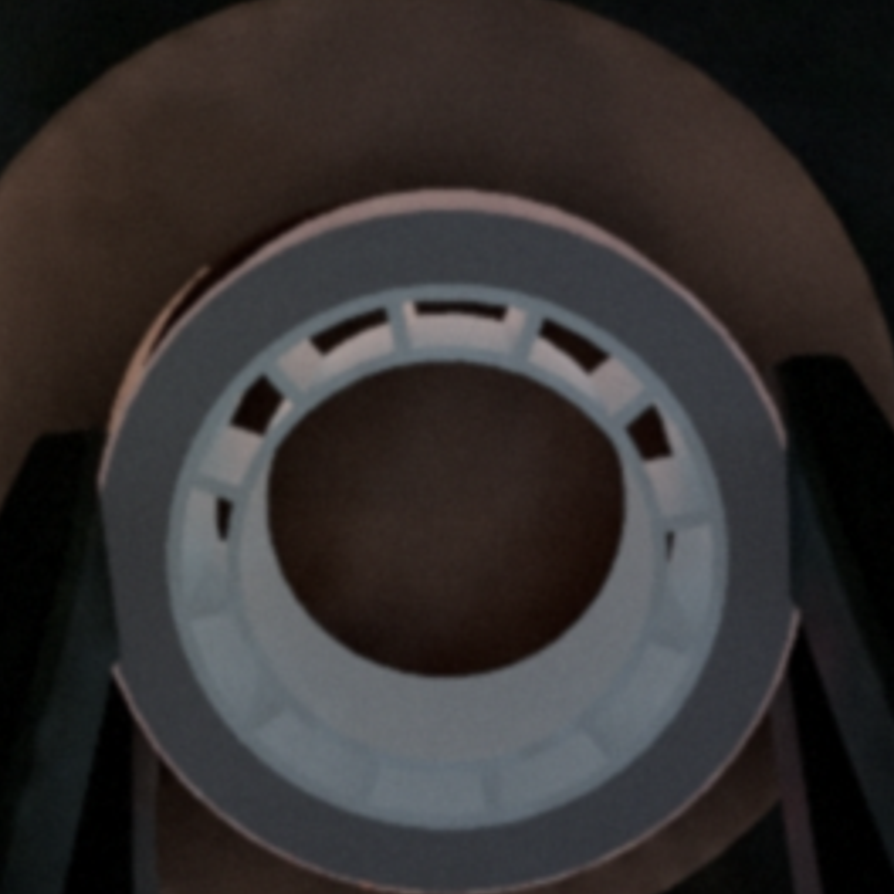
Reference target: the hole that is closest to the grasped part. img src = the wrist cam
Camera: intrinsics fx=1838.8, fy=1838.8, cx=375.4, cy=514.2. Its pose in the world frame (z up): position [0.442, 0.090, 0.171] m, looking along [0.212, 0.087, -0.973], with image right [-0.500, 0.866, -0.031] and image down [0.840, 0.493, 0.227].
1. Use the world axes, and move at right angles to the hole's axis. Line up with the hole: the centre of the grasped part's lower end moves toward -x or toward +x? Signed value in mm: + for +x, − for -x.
3.3
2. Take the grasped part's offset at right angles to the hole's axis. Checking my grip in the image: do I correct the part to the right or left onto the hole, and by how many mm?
Left, 3.3 mm
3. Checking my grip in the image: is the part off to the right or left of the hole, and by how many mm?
Right, 3.3 mm
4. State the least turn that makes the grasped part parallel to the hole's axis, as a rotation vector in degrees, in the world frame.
[-1, 0, 0]
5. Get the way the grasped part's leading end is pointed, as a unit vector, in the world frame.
[0.01, 0.01, -1.00]
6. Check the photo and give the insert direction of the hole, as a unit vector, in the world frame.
[0.00, 0.00, -1.00]
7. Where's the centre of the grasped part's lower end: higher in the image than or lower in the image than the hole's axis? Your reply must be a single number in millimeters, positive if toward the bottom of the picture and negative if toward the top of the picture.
-1.9
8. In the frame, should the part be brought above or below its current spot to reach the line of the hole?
Below
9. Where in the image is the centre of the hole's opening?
x=401, y=500
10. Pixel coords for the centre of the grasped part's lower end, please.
x=445, y=506
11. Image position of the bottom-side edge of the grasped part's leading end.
x=442, y=800
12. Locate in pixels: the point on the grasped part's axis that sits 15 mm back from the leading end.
x=445, y=556
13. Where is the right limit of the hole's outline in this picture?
x=703, y=502
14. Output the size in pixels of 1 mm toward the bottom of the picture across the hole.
12.8
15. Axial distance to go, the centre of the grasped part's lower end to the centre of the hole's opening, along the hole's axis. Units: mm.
Can't tell exactly from nearly end-on: probably 1 to 16 mm. A side view would help.
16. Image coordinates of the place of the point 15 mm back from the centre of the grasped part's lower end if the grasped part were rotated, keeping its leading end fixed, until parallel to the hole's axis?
x=446, y=559
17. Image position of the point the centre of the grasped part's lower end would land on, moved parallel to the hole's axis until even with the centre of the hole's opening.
x=444, y=476
